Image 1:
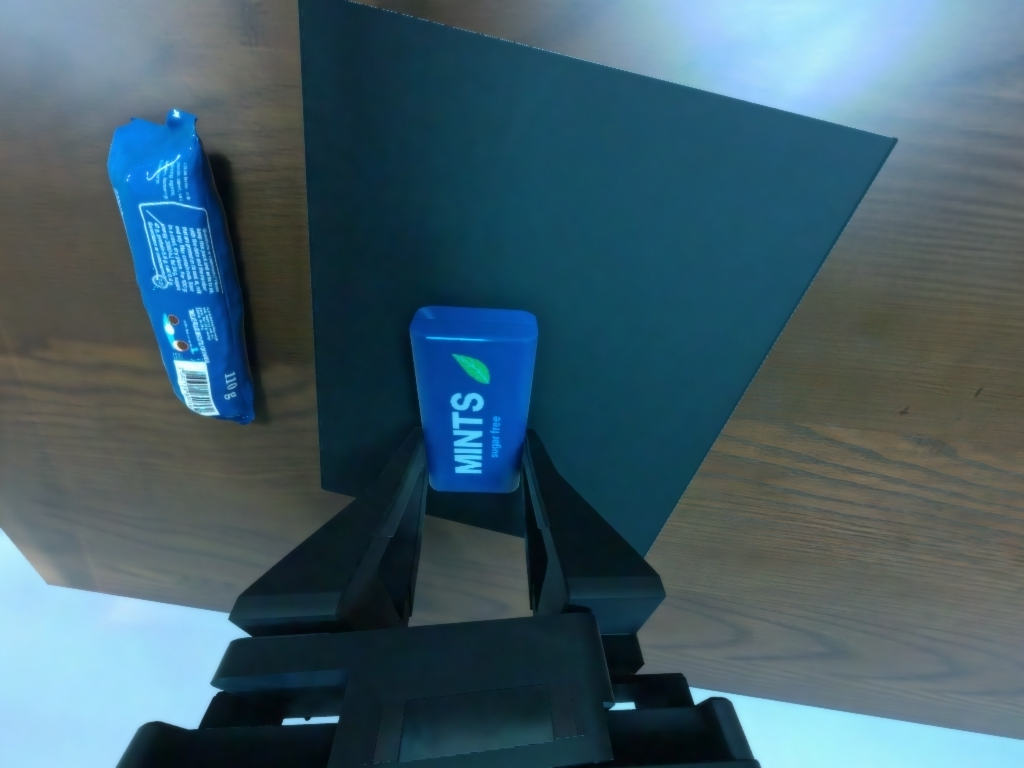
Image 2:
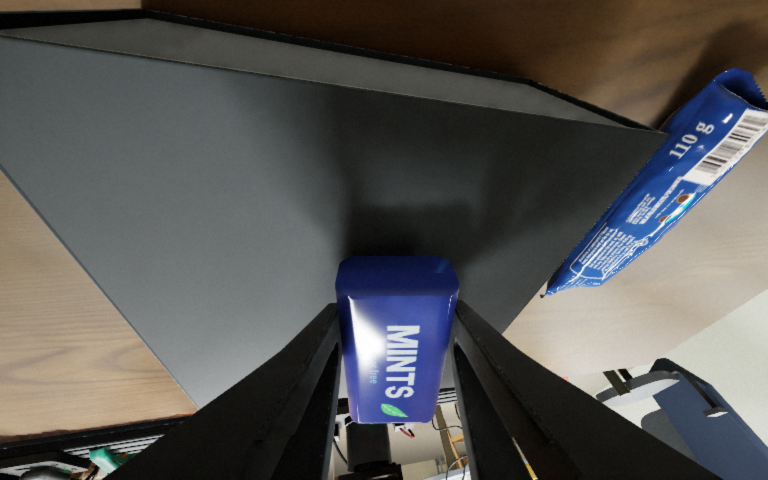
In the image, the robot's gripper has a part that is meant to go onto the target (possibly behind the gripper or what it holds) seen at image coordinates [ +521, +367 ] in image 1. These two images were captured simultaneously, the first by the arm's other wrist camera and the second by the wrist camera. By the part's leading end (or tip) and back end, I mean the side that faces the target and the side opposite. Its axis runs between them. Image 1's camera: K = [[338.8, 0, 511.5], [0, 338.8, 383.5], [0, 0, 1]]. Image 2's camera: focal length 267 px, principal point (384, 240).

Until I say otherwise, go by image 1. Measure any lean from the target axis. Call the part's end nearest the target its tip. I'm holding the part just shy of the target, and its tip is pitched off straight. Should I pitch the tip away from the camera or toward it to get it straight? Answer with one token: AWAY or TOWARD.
AWAY
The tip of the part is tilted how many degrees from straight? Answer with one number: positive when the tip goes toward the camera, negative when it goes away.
+9.3°
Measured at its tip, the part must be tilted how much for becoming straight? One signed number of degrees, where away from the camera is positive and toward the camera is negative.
+9.3°
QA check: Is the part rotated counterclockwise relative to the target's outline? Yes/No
Yes
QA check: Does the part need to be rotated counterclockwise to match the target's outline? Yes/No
No
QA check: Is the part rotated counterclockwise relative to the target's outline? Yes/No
Yes
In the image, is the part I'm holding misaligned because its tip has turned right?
No
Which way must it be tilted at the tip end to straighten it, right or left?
right
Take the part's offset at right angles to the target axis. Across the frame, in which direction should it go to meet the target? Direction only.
right
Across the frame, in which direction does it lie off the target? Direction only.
left
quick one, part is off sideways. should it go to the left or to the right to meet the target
to the right
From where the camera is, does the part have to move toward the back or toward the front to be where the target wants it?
front
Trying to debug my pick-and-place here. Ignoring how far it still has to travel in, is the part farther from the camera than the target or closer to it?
Farther
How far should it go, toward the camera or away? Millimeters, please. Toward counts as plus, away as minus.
+12 mm
